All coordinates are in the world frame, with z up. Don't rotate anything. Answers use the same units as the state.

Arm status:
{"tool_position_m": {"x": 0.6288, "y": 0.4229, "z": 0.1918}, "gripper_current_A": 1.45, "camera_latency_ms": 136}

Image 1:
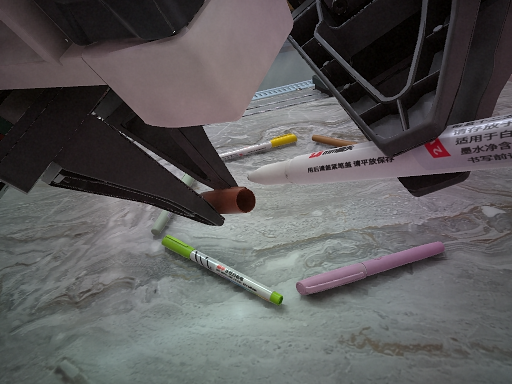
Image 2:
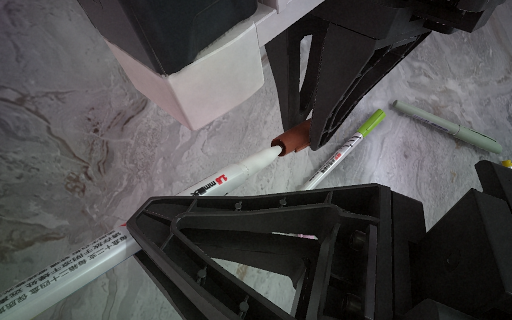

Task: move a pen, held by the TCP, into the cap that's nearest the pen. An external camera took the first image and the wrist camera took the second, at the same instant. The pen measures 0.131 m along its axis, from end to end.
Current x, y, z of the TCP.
{"x": 0.6288, "y": 0.4229, "z": 0.1918}

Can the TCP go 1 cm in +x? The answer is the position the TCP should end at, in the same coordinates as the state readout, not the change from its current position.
{"x": 0.6388, "y": 0.4229, "z": 0.1918}
